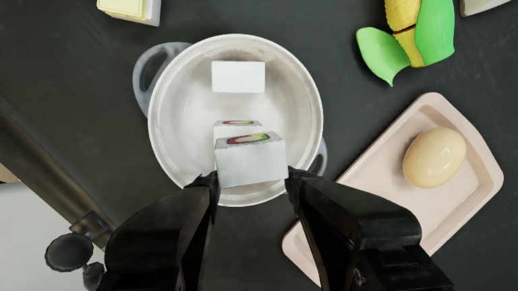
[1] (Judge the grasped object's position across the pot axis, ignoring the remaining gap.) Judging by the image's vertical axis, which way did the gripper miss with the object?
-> Down

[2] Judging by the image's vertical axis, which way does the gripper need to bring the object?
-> Up

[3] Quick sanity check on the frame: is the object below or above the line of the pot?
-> Below

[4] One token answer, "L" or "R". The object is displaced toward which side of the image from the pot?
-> R

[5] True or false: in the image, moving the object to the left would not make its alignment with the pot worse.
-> True

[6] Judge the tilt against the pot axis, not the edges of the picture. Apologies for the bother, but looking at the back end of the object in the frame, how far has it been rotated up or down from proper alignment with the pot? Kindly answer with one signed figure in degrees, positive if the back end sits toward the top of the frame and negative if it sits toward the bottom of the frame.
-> +2°

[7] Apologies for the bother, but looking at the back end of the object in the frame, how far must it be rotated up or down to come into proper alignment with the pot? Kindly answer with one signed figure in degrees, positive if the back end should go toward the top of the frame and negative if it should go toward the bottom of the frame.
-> -2°

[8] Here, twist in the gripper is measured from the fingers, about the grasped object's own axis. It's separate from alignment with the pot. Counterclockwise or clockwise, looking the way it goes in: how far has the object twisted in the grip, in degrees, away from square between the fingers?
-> counterclockwise, 7 degrees

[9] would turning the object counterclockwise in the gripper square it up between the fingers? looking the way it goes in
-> no

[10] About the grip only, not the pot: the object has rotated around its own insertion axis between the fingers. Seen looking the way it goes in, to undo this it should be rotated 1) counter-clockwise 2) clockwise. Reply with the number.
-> 2
